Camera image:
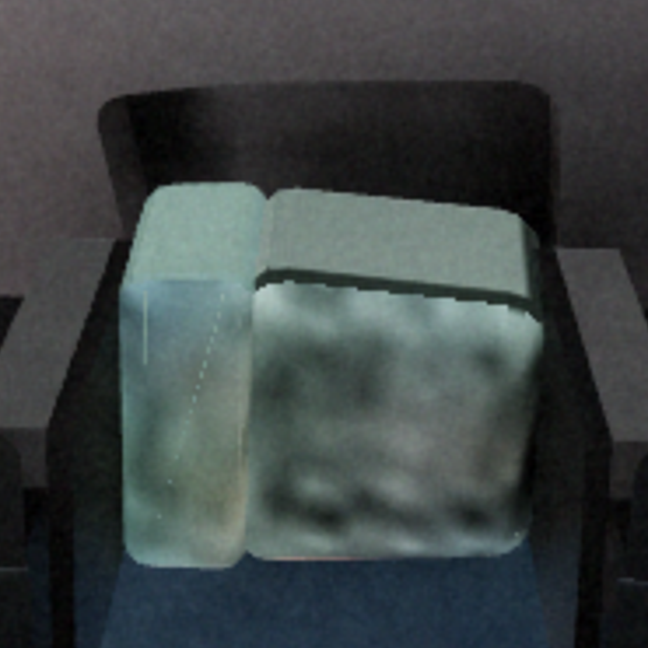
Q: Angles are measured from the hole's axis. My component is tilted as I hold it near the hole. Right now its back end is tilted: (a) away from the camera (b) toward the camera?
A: b
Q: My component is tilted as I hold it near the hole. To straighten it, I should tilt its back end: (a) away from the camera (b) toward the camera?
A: a
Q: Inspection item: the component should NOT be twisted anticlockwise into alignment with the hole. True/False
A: False
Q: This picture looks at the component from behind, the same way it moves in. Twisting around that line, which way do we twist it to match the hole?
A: Counterclockwise.
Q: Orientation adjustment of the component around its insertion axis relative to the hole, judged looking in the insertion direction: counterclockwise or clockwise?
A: counterclockwise
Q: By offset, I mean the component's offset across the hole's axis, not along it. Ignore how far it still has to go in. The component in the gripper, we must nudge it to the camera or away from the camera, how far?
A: To the camera, 6 mm.
